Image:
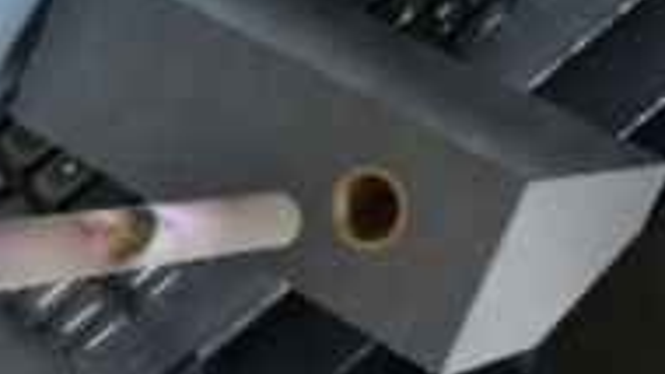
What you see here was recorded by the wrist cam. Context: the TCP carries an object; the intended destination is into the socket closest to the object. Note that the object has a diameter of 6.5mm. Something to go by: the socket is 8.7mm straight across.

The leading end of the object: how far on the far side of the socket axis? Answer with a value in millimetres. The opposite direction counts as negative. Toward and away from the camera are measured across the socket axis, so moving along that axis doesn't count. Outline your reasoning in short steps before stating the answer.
Leading end at (280, 218), socket at (368, 207)
Gap along the axis ≈ 12.1 mm
Pushed straight in, it lands at (328, 212)
Its miss has a component of 40.0 px away from the camera
Scale that way ≈ 6.97 px/mm
Offset = 40.0 / 6.97 = 5.7 mm
=> 5.7
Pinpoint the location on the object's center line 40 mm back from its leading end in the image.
(85, 244)
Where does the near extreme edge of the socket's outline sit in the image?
(399, 203)
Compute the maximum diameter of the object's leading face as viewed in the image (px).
53 px
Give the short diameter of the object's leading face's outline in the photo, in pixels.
46 px
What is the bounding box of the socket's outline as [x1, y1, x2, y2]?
[337, 173, 399, 242]
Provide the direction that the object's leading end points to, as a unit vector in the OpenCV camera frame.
[0.55, -0.04, 0.83]
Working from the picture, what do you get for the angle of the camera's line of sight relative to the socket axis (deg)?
27 deg
